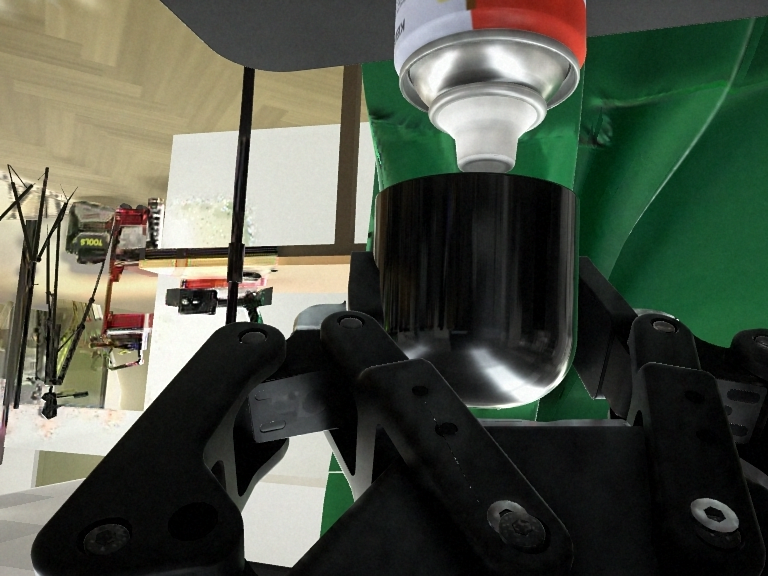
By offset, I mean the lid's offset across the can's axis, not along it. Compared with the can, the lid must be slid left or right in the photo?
Right
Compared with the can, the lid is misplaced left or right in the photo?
Left
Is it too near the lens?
Yes
